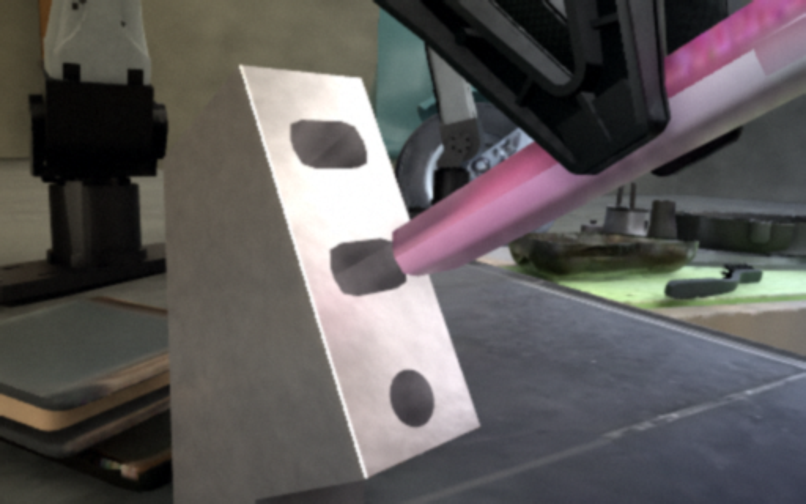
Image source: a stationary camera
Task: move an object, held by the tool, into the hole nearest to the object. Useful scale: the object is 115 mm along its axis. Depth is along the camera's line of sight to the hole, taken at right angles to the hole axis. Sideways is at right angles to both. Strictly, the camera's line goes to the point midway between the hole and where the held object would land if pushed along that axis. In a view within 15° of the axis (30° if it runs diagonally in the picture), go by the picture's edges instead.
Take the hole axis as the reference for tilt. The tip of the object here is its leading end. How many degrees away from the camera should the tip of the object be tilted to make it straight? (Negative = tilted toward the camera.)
-4°
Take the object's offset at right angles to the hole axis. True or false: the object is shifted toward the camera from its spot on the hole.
False
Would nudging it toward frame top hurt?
No
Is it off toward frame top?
No
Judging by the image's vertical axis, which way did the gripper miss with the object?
Down
